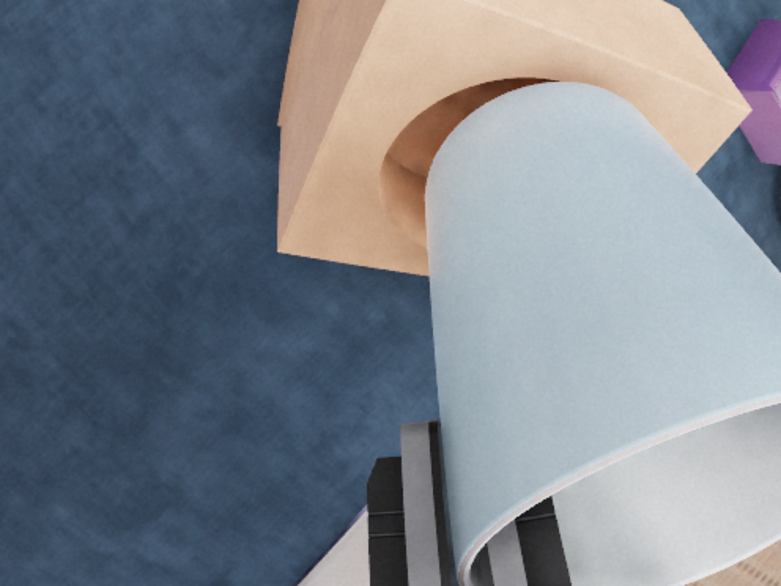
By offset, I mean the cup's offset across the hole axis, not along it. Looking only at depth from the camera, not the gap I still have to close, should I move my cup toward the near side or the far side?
Toward the far side.
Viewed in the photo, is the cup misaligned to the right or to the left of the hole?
Right
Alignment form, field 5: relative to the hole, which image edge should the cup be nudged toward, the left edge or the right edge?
Left edge
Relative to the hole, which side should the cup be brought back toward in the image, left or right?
Left
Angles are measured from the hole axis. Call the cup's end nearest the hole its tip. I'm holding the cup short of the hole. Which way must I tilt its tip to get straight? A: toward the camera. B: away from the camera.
A
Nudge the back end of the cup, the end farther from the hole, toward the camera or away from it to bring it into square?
Away from it
